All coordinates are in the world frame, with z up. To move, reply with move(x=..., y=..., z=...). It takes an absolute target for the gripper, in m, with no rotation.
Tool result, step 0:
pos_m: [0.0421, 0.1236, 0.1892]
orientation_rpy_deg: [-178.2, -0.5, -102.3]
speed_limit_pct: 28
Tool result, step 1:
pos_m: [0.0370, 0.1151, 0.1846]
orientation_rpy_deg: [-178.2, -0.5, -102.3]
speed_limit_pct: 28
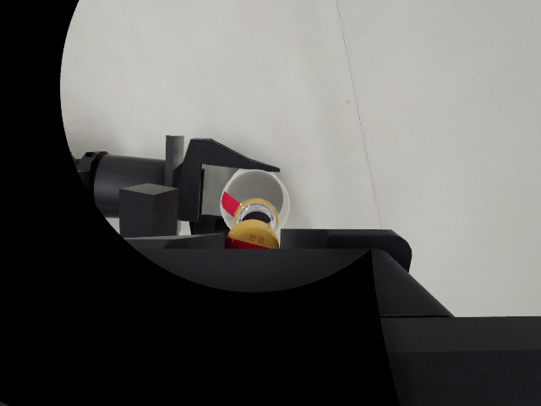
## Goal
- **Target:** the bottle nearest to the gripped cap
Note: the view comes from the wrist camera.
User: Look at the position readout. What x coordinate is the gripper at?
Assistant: 0.0370 m
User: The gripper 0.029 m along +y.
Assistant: move(x=0.0370, y=0.1441, z=0.1846)
